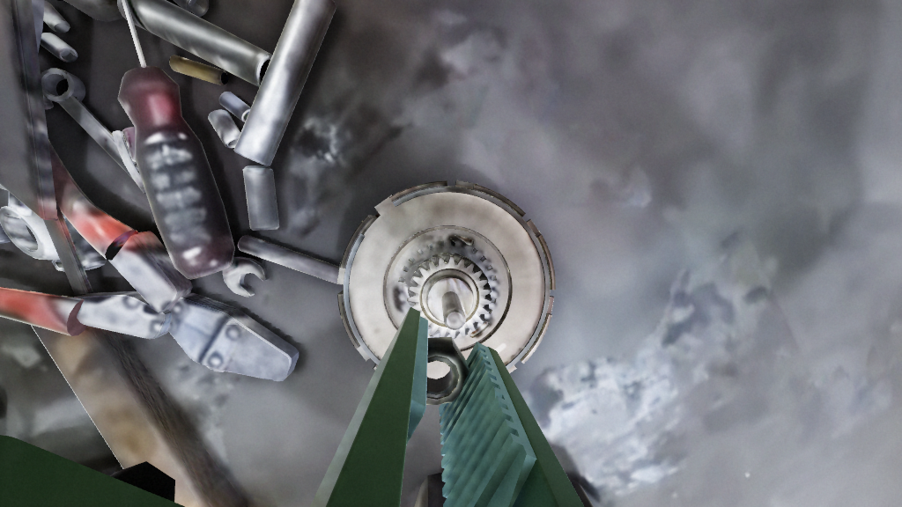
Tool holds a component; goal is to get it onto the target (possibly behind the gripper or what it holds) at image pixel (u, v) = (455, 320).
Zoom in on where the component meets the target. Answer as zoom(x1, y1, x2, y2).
zoom(380, 310, 500, 430)
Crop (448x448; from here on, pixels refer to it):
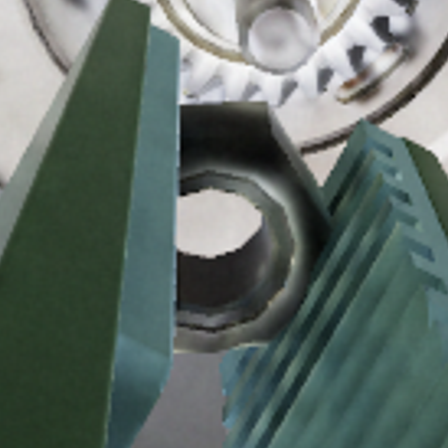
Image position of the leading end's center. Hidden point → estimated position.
[208, 202]
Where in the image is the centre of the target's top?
[279, 38]
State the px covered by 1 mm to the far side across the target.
8.9
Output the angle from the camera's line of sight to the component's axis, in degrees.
25°
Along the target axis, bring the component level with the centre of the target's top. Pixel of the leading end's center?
[206, 68]
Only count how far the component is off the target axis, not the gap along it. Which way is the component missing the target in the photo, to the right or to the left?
It's missing it to the left.
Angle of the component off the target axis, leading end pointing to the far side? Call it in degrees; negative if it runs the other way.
-1
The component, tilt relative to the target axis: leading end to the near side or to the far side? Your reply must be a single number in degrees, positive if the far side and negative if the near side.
-1
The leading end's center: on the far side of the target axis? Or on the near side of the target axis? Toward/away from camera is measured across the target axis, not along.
far side
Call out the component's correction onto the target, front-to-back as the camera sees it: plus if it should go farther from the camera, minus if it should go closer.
-2.3 mm
